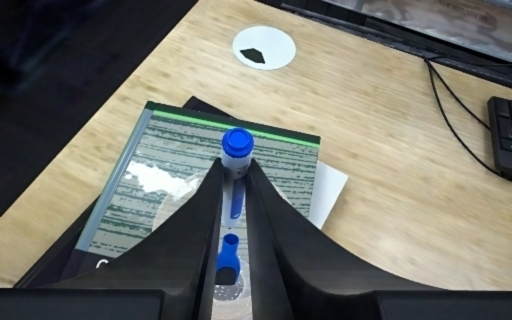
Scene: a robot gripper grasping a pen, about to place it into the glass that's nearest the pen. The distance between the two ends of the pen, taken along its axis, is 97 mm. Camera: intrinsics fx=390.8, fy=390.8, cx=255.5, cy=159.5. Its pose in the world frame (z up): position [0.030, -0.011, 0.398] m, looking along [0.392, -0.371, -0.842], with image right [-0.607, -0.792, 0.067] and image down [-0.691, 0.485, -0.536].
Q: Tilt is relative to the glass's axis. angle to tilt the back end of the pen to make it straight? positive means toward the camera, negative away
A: -6°
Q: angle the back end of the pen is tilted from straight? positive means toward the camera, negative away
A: +6°
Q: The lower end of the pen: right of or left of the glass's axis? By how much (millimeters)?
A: Right, 2 mm
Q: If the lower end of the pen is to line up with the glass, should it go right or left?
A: Left
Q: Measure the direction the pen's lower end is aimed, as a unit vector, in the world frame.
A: [0.10, -0.05, -0.99]
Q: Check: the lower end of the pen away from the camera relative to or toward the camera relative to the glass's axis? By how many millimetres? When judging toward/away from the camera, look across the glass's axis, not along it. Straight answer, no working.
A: Toward, 1 mm
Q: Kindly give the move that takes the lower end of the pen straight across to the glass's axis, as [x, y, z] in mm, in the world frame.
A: [1.7, 1.0, 0.0]
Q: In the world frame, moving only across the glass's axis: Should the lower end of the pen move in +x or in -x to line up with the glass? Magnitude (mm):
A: +x, 2 mm
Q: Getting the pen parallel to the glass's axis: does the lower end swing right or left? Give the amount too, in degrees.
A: Right, 1 degree
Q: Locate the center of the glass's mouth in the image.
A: (226, 229)
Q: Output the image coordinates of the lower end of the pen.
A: (229, 227)
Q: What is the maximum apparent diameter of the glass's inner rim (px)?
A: 138 px
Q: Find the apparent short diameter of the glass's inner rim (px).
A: 129 px
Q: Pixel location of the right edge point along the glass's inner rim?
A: (294, 229)
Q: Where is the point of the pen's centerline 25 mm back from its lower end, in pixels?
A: (231, 212)
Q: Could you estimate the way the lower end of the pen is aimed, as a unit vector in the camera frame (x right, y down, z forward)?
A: [-0.09, 0.44, 0.89]
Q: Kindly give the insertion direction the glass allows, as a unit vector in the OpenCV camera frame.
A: [-0.07, 0.54, 0.84]
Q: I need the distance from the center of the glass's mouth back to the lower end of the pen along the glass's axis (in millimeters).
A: 5 mm
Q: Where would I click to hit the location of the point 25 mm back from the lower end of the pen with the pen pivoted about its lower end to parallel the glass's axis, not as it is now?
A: (230, 206)
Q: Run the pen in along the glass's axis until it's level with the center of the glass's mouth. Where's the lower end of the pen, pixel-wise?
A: (229, 230)
